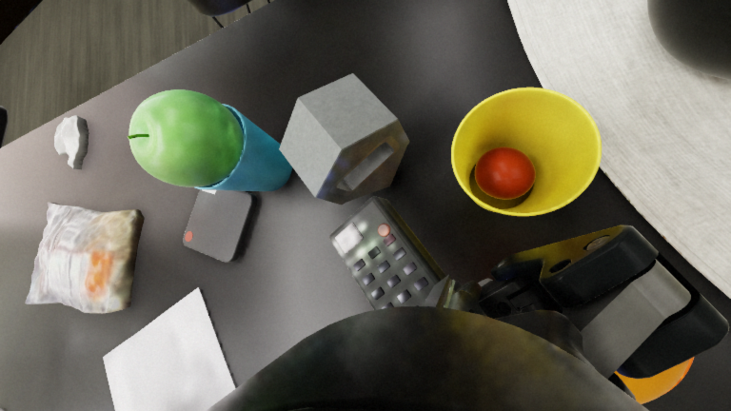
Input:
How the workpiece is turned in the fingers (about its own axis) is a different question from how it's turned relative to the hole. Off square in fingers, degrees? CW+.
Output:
-10.4°
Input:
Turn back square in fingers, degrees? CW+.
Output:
+10.4°
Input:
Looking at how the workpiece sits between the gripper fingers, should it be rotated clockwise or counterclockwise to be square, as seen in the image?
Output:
Clockwise
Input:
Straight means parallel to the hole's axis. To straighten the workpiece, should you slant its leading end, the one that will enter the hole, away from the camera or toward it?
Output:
toward
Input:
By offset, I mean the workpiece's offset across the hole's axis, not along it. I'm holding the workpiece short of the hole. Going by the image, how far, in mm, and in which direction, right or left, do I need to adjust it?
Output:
27 mm, right
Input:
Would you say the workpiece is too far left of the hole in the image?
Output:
Yes
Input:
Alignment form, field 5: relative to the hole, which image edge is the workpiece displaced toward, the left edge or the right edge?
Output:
Left edge
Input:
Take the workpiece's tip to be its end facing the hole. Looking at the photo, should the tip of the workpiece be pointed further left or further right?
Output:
It should be pointed further left.
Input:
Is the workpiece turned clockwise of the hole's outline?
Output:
No.
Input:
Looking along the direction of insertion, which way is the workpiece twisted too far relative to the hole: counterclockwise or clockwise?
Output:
counterclockwise
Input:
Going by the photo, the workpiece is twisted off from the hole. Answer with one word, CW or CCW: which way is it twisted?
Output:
CCW
